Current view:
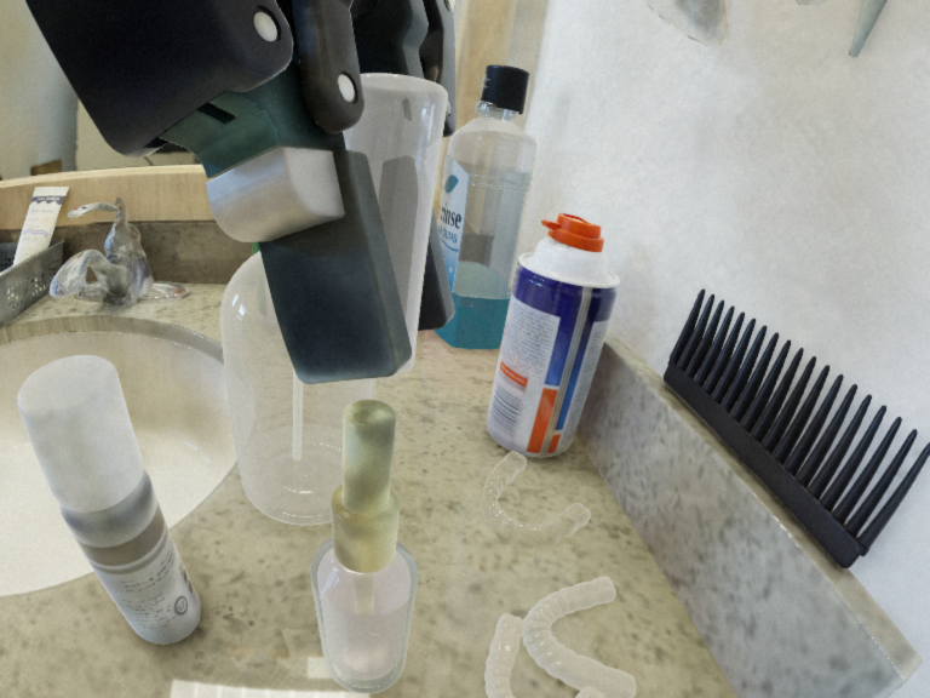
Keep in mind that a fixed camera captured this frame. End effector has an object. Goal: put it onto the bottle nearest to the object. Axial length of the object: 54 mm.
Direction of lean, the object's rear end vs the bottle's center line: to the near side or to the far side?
Far side
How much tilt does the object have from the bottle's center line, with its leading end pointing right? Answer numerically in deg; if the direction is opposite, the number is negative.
0
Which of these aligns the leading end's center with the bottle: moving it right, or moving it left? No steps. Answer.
Right
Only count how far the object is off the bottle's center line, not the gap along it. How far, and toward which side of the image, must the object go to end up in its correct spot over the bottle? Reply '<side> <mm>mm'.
right 1.9mm
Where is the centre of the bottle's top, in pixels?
x=370, y=411
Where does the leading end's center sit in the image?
x=363, y=357
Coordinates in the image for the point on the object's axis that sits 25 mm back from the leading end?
x=372, y=236
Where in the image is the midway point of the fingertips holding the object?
x=382, y=347
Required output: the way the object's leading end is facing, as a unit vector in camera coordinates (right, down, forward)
[-0.14, 0.92, 0.37]
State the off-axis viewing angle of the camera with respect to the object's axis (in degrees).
66 degrees
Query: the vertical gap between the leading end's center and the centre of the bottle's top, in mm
13.3 mm
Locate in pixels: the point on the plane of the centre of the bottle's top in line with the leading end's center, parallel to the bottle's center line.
x=361, y=411
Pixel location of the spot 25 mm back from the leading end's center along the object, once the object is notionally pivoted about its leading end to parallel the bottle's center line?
x=372, y=237
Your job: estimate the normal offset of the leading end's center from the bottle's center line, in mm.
1.9 mm
